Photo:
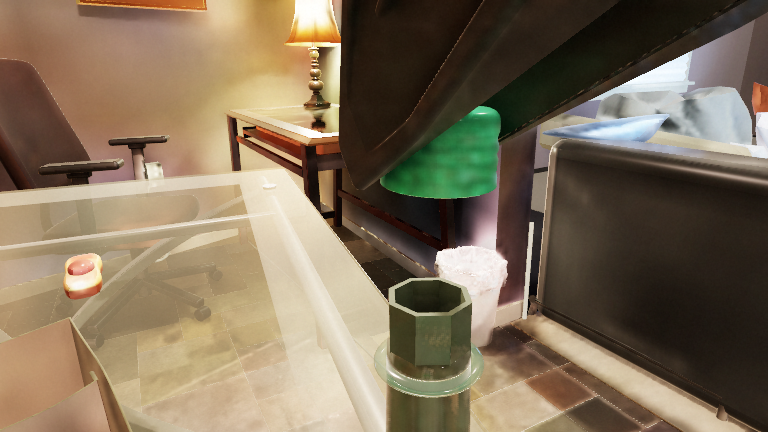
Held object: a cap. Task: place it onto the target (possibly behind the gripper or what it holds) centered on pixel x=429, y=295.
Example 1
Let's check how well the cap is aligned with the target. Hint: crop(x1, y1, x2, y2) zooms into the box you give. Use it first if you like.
crop(290, 40, 610, 360)
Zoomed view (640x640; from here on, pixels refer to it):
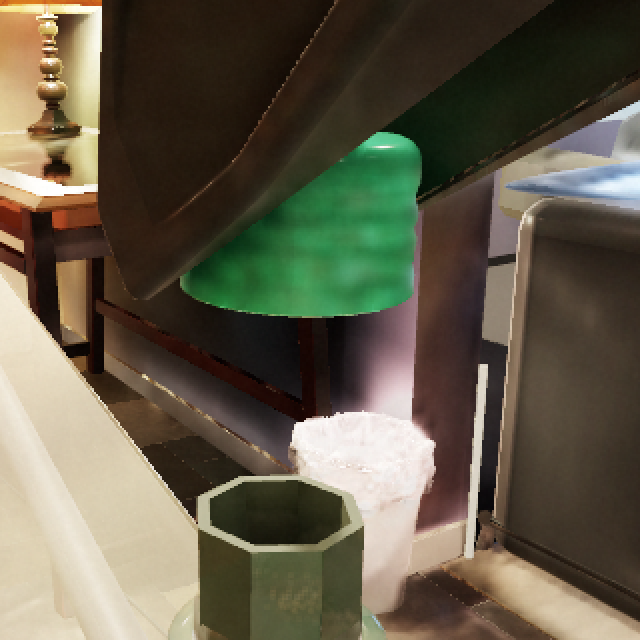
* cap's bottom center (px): [295, 287]
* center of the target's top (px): [278, 510]
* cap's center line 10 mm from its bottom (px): [298, 197]
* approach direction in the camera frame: [0.02, 0.95, 0.31]
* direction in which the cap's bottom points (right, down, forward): [-0.01, 0.95, 0.30]
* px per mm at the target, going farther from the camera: 4.0
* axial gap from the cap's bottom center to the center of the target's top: 26.2 mm
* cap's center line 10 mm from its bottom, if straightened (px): [296, 197]
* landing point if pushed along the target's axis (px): [291, 500]
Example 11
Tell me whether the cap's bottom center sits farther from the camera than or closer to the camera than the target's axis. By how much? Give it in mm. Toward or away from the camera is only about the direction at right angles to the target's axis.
2.8 mm farther
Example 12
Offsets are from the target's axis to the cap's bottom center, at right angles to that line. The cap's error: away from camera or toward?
Away from the camera.
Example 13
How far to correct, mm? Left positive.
1.6 mm
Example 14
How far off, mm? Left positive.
-1.6 mm
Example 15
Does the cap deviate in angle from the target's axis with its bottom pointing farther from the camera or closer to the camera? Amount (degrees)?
0.6 deg closer
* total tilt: 1.6 deg
